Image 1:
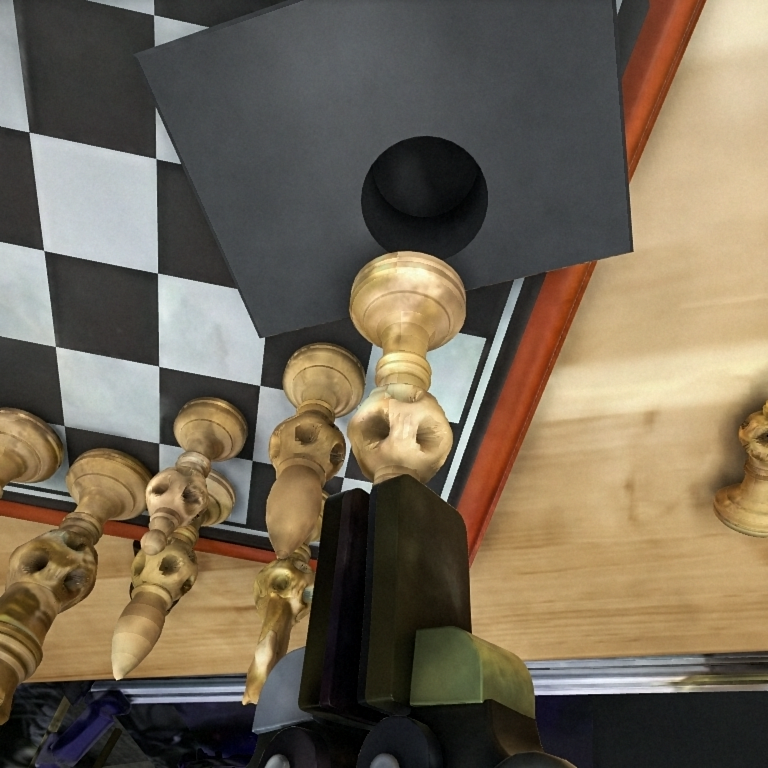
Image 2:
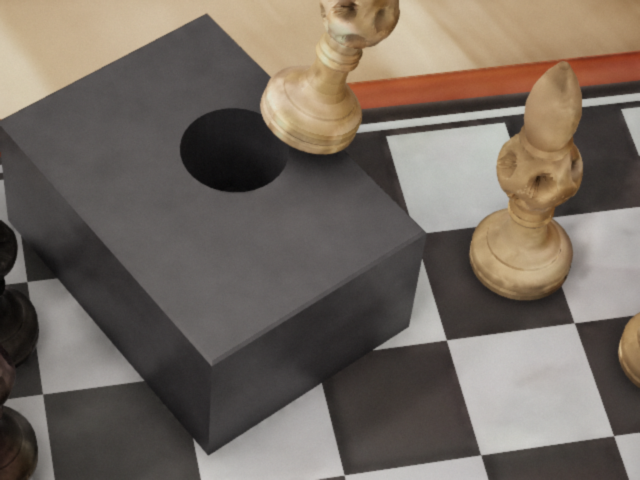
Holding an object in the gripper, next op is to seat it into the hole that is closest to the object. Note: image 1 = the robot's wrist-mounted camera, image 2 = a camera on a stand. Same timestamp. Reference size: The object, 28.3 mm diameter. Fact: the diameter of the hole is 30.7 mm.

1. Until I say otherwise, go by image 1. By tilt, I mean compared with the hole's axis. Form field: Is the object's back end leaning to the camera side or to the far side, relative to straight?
The back end leans 16° to the far side.

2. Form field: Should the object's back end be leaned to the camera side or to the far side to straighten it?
The back end should be leaned 16° to the camera side.

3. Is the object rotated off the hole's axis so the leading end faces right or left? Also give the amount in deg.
1° right

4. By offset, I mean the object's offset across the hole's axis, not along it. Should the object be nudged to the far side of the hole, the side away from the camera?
No

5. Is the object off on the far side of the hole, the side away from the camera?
Yes
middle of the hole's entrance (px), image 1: (424, 202)
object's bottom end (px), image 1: (408, 295)
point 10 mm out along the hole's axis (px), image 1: (423, 216)
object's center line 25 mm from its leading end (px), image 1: (402, 370)
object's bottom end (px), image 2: (307, 118)
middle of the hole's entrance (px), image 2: (234, 149)
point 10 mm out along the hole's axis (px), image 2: (235, 126)
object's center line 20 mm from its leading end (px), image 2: (331, 69)
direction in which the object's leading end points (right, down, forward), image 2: [-0.33, 0.63, 0.70]
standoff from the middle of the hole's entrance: 8.9 mm
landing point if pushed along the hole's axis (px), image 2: (305, 139)
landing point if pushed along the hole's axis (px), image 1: (409, 280)
